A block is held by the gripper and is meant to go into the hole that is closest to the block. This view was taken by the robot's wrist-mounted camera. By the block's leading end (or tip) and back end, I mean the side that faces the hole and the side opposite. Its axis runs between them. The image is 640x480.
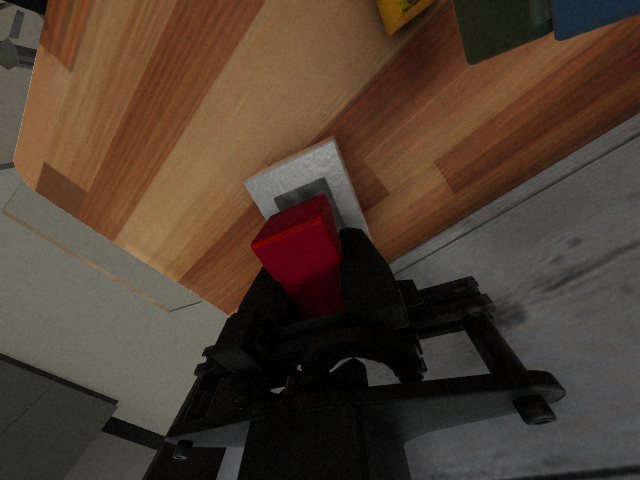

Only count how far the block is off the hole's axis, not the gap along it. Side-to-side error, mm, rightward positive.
2 mm
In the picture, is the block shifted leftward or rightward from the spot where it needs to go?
It's shifted rightward.
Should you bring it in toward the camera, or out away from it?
In toward the camera
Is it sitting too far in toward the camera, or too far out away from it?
Too far out away from it
